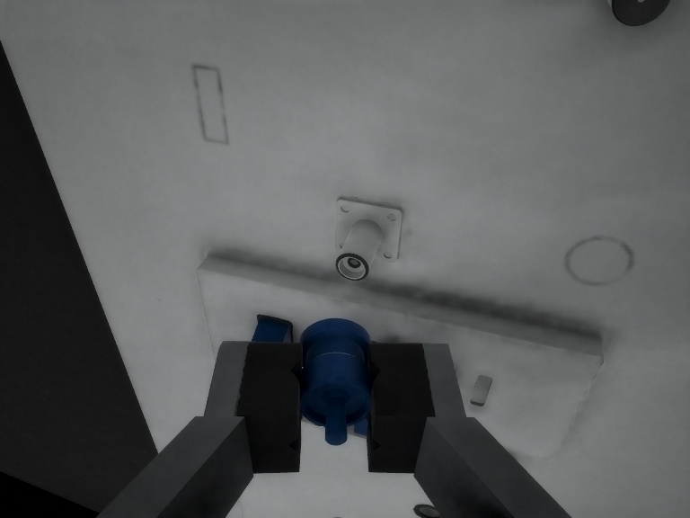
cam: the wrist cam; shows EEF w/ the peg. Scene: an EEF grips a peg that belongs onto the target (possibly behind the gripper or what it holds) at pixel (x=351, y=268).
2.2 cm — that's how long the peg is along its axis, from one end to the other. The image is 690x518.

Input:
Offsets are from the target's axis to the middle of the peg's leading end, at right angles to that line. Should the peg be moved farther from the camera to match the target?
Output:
Yes
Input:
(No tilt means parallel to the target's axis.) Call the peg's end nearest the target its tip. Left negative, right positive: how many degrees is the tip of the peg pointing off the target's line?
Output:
-15°
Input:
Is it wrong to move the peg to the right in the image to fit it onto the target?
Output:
Yes
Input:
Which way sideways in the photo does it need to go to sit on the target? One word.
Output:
left
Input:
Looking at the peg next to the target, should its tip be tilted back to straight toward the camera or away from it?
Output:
Its tip should be tilted back toward the camera.
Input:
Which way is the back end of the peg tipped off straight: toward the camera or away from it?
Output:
The back end is tipped toward the camera.
